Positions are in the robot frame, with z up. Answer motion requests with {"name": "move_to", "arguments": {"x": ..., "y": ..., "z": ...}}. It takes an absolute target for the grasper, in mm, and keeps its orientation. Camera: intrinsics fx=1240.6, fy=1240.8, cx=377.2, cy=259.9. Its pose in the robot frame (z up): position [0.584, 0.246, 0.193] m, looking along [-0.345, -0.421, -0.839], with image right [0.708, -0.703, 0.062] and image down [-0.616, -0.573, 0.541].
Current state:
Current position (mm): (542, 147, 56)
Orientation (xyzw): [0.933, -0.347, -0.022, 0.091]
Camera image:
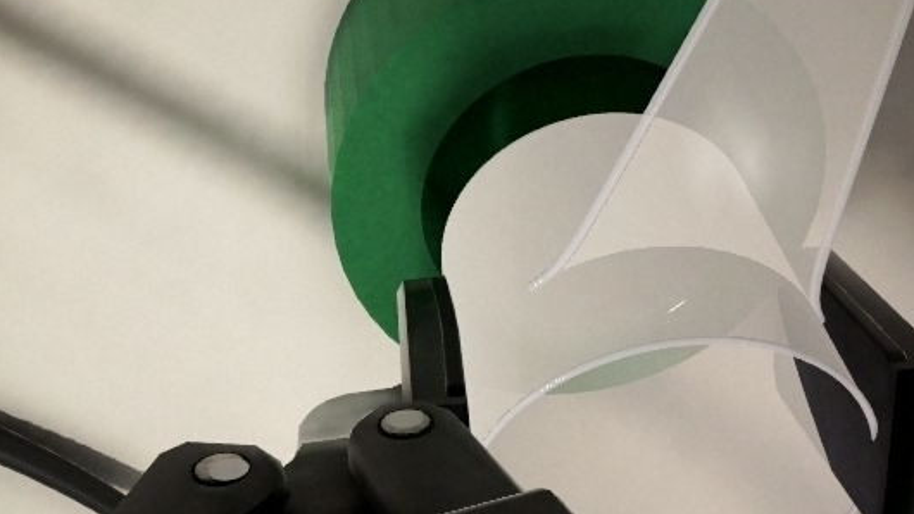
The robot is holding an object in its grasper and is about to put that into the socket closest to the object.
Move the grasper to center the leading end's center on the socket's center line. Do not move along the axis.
{"name": "move_to", "arguments": {"x": 543, "y": 149, "z": 56}}
